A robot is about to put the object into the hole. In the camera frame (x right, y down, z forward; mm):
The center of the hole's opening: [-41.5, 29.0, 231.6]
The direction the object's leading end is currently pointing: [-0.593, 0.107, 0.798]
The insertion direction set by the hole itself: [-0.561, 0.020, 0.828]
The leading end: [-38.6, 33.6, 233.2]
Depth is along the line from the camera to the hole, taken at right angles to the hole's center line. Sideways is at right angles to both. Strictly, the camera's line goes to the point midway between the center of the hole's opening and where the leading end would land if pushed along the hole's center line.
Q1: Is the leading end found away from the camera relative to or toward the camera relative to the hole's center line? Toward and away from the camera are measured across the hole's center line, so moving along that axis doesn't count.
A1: Away
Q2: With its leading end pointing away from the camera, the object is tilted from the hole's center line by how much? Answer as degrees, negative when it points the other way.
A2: -1
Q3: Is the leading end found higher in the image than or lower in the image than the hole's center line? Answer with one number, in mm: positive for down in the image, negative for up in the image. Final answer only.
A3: 3.5
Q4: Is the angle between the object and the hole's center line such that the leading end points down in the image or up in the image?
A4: Down
